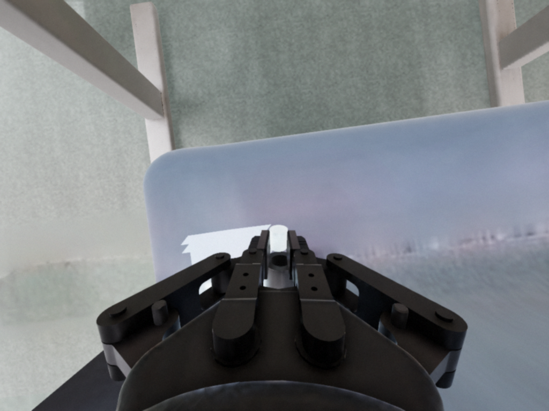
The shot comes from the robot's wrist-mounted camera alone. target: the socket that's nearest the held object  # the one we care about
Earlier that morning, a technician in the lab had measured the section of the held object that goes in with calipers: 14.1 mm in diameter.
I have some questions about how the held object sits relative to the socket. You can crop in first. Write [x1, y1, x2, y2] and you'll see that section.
[230, 190, 330, 290]
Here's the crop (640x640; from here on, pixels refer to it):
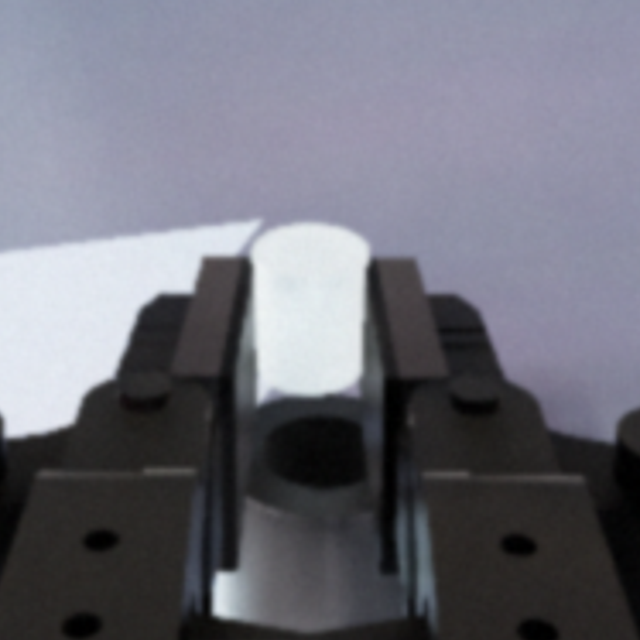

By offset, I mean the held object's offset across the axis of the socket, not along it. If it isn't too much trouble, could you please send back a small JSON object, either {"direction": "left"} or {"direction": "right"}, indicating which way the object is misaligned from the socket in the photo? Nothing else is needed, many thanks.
{"direction": "left"}

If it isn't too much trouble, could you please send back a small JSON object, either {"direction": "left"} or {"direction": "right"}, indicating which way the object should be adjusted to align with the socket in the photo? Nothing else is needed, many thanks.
{"direction": "right"}

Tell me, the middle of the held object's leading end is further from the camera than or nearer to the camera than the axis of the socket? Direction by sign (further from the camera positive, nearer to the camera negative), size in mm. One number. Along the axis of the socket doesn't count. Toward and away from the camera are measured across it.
8.1

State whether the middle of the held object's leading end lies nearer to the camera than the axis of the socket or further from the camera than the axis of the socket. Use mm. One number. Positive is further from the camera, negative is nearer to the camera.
8.1

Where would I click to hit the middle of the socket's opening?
(323, 450)

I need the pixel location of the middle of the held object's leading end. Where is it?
(310, 369)

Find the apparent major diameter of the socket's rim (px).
123

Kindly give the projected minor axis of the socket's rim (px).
72

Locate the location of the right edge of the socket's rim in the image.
(384, 451)

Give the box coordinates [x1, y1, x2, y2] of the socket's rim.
[262, 415, 384, 488]

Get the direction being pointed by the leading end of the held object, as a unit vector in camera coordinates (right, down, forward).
[0.00, 0.94, 0.33]

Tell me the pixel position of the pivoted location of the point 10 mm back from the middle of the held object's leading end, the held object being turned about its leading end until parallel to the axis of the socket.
(311, 300)

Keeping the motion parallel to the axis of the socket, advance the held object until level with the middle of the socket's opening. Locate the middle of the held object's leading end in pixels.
(309, 413)

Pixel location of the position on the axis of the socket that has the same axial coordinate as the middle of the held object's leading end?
(324, 404)
